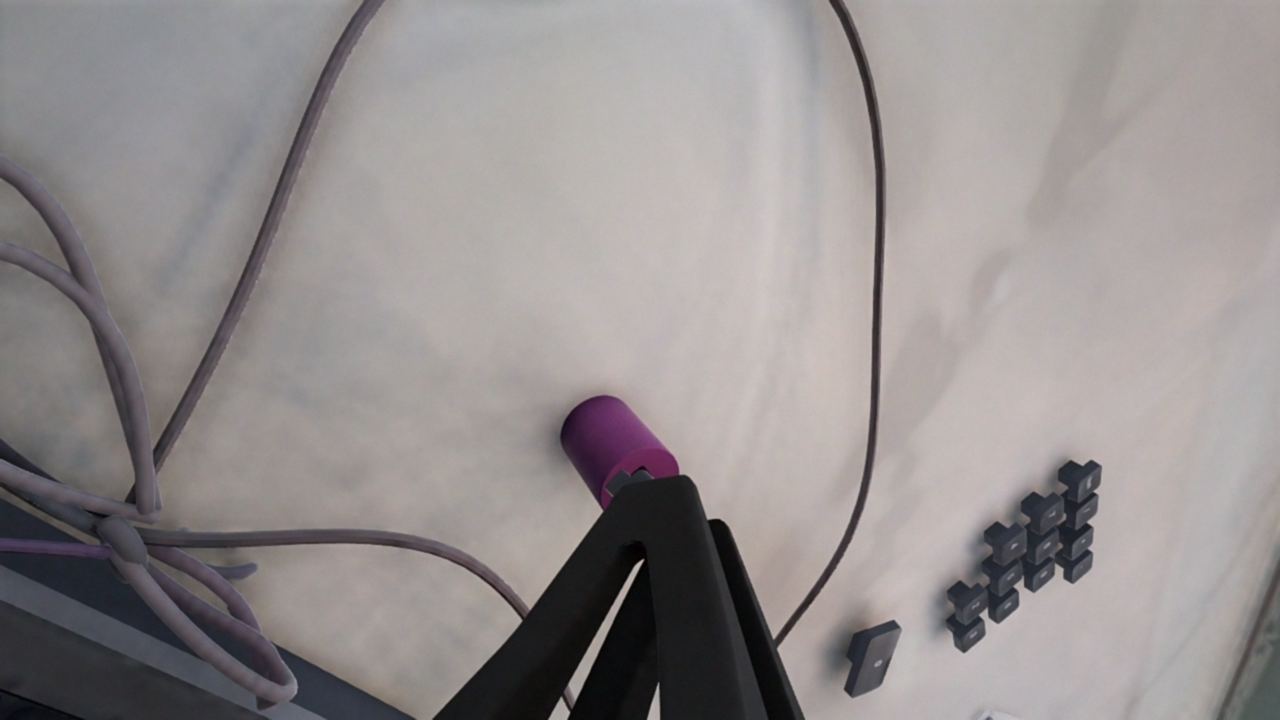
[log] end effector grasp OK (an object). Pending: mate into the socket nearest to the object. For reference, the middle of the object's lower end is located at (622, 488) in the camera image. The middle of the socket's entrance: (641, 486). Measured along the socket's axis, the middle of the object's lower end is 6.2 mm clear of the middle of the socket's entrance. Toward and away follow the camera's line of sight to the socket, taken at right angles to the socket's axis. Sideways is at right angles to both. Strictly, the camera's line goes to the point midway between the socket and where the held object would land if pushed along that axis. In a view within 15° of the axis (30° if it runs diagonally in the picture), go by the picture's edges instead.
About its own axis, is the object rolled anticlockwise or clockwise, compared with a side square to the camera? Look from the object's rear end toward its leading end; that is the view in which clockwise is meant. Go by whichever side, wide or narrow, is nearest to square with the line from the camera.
Clockwise
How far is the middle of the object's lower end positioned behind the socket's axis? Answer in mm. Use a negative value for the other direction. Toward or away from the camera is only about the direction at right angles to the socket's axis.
-9
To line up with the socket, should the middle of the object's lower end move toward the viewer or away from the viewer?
Away
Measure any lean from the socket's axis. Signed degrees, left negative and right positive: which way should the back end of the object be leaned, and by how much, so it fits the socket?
-9°
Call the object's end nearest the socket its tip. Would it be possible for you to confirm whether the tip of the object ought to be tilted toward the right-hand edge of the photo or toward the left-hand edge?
It ought to be tilted toward the right-hand edge.
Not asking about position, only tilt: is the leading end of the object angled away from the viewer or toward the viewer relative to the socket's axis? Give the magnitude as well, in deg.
1° away
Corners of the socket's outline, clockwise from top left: (619, 484), (642, 464), (662, 488), (639, 507)
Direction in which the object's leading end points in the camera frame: [-0.55, -0.29, 0.78]
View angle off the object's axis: 44°
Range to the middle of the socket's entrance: 14.6 cm
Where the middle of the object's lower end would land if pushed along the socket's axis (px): (611, 472)
